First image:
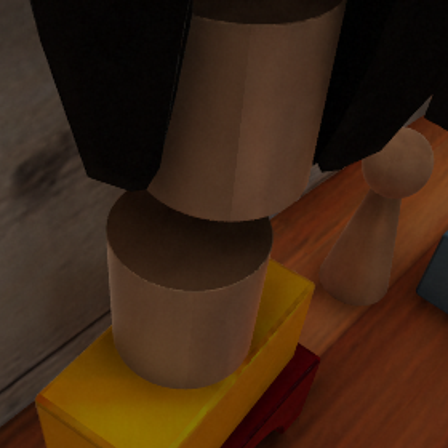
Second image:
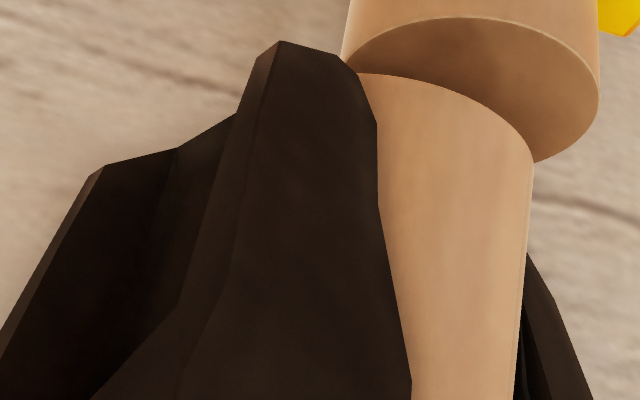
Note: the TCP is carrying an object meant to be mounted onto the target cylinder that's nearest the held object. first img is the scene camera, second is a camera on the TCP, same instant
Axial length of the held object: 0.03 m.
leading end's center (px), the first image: (222, 165)
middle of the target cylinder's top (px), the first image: (190, 227)
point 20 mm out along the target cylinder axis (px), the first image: (198, 127)
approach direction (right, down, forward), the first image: [-0.11, 0.59, 0.80]
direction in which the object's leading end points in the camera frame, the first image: [-0.08, 0.63, 0.77]
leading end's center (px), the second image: (388, 156)
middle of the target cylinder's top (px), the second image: (461, 108)
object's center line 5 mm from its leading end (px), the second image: (380, 199)
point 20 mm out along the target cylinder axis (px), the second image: (444, 274)
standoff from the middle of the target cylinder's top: 0.0089 m
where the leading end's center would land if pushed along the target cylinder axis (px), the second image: (399, 88)
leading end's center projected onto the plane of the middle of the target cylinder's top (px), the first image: (217, 205)
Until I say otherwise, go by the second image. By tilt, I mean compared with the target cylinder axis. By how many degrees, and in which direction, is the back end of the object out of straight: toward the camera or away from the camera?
2°, away from the camera
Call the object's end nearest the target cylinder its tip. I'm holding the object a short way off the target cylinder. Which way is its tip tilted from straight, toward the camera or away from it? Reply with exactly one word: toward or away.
toward
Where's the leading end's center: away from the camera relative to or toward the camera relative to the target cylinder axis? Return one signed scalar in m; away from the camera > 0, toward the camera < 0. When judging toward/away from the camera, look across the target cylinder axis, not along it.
-0.0024
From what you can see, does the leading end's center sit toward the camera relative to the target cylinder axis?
yes
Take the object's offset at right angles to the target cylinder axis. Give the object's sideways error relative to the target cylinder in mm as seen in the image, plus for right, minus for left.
-7.0 mm
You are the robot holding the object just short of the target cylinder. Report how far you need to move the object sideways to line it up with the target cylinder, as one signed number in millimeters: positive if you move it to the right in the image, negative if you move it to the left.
+7.0 mm
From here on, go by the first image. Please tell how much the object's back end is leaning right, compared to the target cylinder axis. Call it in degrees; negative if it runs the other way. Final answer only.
-2
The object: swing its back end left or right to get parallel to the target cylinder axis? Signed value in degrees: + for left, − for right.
-2
